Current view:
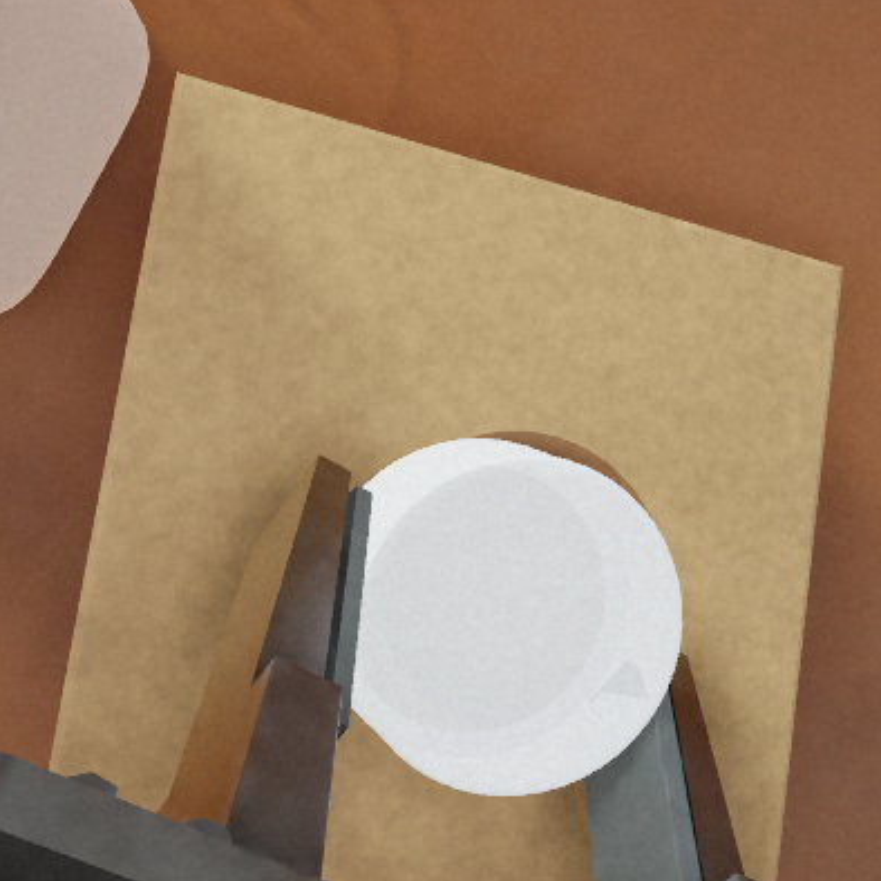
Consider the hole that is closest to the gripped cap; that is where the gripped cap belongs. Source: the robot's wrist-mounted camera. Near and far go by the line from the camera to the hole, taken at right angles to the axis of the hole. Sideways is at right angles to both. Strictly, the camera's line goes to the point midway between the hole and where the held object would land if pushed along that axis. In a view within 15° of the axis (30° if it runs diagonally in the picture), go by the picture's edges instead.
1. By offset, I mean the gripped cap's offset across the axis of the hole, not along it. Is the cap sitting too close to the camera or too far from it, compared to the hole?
Too close

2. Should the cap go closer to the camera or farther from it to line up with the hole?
Farther

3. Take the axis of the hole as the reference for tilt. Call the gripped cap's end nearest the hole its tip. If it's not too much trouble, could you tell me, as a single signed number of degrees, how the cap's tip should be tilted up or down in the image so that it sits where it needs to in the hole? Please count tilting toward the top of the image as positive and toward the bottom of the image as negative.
-15°

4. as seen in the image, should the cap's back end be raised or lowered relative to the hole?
it should be raised.
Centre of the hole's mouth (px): (526, 581)
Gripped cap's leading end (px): (477, 600)
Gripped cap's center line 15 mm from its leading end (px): (513, 622)
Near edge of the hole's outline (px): (385, 636)

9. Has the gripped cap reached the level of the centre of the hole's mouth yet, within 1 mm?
No
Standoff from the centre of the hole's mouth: 10.4 mm
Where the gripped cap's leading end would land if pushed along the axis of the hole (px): (457, 608)
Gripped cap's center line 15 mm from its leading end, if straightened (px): (511, 588)
